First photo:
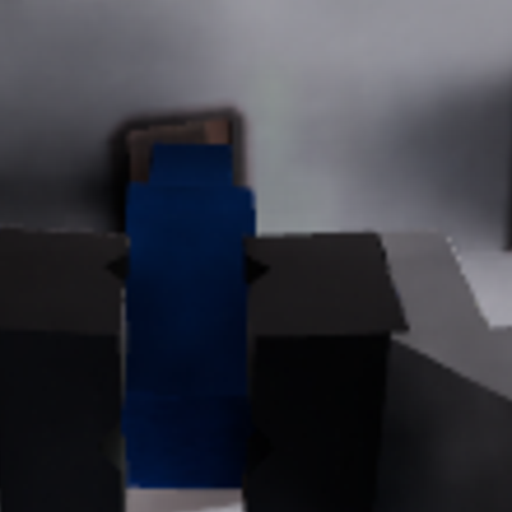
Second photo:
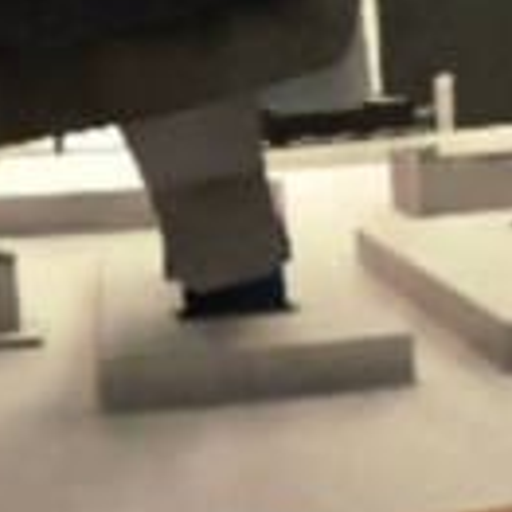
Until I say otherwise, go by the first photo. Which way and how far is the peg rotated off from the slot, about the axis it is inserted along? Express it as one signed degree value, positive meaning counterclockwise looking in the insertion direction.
-3°
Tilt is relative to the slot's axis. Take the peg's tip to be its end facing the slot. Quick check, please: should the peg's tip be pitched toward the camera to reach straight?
Yes
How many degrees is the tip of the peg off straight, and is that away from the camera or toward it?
6°, away from the camera
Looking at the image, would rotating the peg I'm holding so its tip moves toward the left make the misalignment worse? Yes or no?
No
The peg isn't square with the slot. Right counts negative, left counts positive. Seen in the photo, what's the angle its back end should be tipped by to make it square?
-10°
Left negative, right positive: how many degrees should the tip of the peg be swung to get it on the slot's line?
-10°
